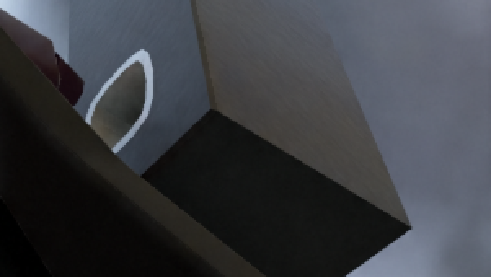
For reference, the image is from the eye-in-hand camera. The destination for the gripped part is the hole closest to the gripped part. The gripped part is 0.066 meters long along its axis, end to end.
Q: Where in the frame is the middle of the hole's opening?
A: (117, 109)

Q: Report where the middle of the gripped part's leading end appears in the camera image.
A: (68, 95)

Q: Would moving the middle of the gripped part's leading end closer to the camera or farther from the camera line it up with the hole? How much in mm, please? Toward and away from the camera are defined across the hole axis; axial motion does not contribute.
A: farther, 2.4 mm

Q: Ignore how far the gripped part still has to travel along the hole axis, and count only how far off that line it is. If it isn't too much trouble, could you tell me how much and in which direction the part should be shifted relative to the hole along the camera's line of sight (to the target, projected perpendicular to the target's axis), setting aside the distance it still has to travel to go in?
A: 2.4 mm away from the camera

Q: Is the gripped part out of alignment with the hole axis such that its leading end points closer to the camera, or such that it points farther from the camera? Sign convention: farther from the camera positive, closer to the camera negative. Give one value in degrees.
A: 13
